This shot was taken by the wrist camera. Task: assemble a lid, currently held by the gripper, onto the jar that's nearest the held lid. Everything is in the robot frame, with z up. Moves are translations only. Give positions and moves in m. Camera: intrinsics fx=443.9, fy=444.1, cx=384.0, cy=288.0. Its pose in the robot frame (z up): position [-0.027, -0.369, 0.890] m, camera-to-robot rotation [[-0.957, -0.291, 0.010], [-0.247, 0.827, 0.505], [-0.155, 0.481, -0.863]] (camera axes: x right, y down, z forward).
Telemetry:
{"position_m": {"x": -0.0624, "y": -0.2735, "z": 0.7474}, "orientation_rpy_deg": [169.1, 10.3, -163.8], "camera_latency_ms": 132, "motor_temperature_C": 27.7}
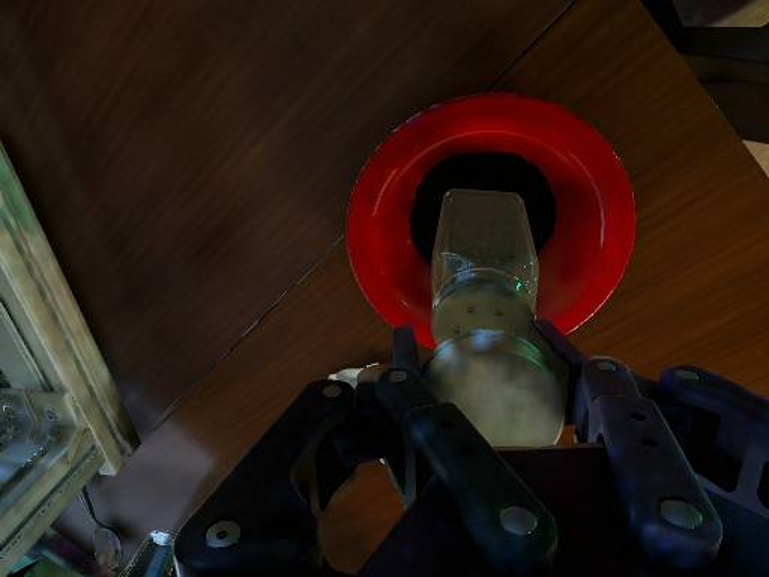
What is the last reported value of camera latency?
132 ms
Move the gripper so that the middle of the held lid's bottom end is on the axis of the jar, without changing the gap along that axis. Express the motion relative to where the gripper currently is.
{"x": -0.0002, "y": -0.0003, "z": 0.0000}
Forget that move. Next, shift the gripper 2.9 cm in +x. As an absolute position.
{"x": -0.0334, "y": -0.2735, "z": 0.7474}
